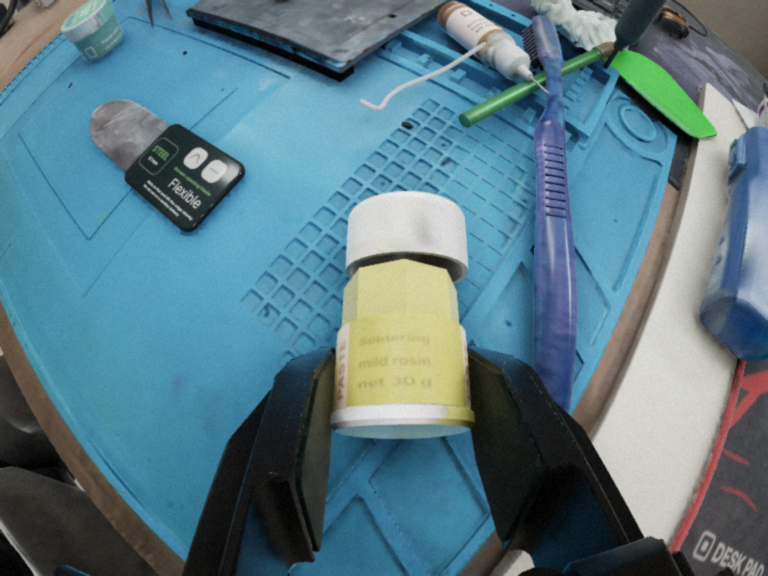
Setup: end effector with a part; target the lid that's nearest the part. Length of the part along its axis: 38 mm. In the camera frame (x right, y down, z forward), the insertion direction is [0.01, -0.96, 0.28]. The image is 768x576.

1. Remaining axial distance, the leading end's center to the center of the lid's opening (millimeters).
5 mm
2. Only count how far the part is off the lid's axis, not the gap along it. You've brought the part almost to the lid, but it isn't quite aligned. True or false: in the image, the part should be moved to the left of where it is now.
False
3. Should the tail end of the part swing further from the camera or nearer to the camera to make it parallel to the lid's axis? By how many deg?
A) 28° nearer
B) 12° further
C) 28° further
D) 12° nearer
B
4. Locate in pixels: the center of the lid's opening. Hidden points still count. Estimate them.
[406, 274]
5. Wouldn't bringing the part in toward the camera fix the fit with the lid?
No
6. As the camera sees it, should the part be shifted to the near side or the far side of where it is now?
the far side
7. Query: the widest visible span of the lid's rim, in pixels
113 px
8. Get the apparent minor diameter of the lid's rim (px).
37 px
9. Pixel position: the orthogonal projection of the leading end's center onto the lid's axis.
[407, 291]
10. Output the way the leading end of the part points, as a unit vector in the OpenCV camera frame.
[0.00, -0.88, 0.47]
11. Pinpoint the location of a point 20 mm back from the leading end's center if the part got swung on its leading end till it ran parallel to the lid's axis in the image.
[400, 363]
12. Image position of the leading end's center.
[400, 289]
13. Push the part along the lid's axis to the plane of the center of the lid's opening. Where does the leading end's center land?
[400, 271]
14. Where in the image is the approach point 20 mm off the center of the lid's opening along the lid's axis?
[406, 345]
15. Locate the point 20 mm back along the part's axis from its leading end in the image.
[401, 360]
